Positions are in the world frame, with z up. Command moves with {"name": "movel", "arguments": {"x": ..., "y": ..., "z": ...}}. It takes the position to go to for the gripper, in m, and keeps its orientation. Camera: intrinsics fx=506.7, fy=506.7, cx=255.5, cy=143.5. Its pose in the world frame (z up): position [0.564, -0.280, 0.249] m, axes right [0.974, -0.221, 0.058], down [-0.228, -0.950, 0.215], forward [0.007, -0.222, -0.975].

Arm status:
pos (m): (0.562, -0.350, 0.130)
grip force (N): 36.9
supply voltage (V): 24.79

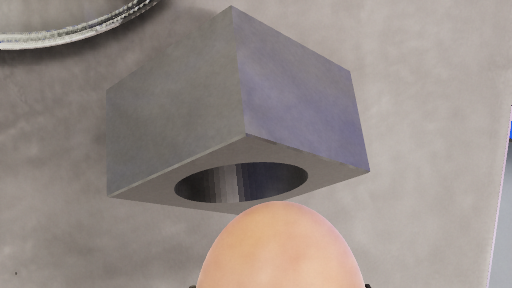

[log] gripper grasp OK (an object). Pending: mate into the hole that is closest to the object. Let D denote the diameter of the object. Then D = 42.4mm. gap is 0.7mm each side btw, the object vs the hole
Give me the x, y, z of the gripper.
(0.562, -0.350, 0.130)

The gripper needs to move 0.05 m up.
{"name": "movel", "arguments": {"x": 0.562, "y": -0.350, "z": 0.180}}

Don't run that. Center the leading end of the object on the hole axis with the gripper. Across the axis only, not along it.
{"name": "movel", "arguments": {"x": 0.551, "y": -0.366, "z": 0.104}}
